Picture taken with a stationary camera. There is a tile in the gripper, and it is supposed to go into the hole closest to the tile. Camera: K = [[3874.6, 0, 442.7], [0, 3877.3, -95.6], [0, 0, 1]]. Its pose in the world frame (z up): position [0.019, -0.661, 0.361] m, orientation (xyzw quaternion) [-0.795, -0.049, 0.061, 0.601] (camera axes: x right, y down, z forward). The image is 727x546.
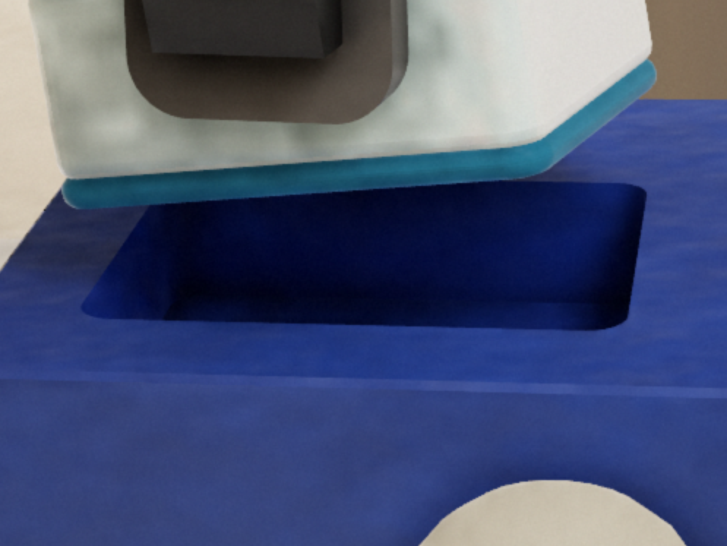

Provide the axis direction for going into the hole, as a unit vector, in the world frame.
[0.00, 0.00, -1.00]

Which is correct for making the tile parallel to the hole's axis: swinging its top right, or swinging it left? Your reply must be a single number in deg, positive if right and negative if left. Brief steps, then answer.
Leading end at x=374, y=147
10 mm back along its center line: x=355, y=32
If it were straight, that would be at x=369, y=34
The difference has a component of 14.3 px left
At about 11.87 px/mm, that's 14.3 / 11.87 = 1.2 mm
Its top leans asin(1.2 / 10) = 7° that way, so its leading end points right
Final answer: 7

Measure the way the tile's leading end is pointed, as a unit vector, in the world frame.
[0.14, -0.11, -0.98]

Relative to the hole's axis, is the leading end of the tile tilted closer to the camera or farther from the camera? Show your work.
Leading end at x=374, y=147
10 mm back along its center line: x=355, y=32
If it were straight, that would be at x=369, y=34
The difference has a component of 4.9 px farther from the camera
At about 3.57 px/mm, that's 4.9 / 3.57 = 1.4 mm
Its top leans asin(1.4 / 10) = 8° that way, so its leading end points closer to the camera
Final answer: closer

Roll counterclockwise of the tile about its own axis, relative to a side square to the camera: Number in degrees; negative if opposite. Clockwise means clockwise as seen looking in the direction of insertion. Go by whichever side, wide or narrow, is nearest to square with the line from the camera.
-26

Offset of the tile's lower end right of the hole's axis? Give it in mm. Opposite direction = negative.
-0.2

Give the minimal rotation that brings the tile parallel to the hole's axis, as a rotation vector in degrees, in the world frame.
[6, 8, 0]

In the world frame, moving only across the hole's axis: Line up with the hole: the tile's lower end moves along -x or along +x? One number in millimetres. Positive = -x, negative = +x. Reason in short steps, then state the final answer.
Move right ≈ 0.2 mm, along [0.98, 0.18, 0.00]
Move farther from the camera ≈ -0.5 mm, along [-0.18, 0.98, 0.00]
x: 0.2 × 0.98 + -0.5 × -0.18 = 0.3 mm
Final answer: -0.3

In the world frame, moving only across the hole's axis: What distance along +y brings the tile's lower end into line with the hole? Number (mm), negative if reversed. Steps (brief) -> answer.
Move right ≈ 0.2 mm, along [0.98, 0.18, 0.00]
Move farther from the camera ≈ -0.5 mm, along [-0.18, 0.98, 0.00]
y: 0.2 × 0.18 + -0.5 × 0.98 = -0.5 mm
Final answer: -0.5

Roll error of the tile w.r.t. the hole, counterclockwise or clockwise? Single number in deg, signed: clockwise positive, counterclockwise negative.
13

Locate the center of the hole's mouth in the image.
x=381, y=248

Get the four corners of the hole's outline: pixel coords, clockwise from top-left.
x=168, y=174, x=665, y=183, x=621, y=331, x=73, y=318

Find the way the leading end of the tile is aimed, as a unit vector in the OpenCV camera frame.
[0.16, 0.98, 0.14]

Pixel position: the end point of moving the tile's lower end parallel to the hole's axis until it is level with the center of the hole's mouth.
x=379, y=246

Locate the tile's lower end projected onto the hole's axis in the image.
x=377, y=148
